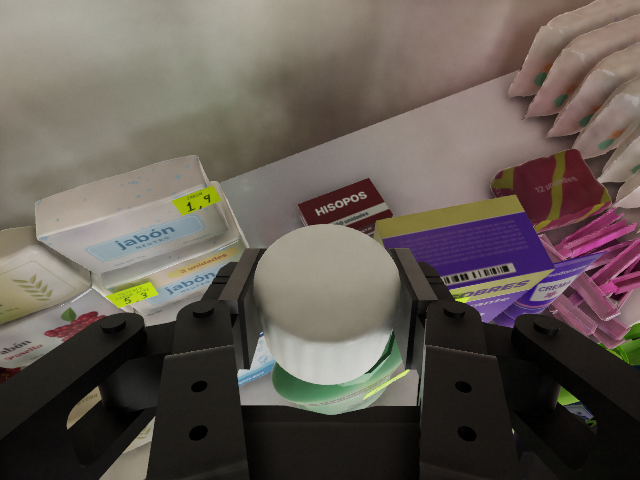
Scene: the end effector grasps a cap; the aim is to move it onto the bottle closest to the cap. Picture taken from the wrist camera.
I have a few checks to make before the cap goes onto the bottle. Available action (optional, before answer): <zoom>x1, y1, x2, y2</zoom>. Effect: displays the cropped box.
<zoom>190, 200, 440, 450</zoom>
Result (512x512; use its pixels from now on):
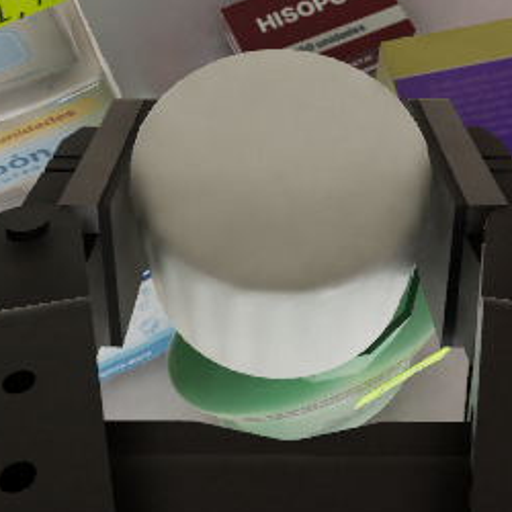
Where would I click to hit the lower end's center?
(279, 256)
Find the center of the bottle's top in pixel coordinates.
(320, 258)
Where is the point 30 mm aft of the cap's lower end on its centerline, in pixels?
(282, 168)
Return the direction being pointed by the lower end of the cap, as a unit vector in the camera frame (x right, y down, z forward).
[0.00, 0.59, 0.81]
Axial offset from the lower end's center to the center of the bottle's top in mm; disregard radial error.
Unclear when looking along the axis: about 5 to 21 mm. A look from the side would help.
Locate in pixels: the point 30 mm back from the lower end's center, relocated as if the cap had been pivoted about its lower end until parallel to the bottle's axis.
(274, 201)
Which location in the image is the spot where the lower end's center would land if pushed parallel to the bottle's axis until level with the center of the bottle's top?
(280, 269)
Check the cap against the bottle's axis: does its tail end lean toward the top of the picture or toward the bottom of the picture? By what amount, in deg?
Up, 9°
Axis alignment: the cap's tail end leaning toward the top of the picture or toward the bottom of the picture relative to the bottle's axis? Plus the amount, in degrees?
Up, 9°
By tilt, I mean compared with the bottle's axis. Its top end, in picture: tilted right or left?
right
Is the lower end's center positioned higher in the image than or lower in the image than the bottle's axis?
Lower
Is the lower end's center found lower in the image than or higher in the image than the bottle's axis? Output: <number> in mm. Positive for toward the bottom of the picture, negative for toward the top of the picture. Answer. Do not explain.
2.0
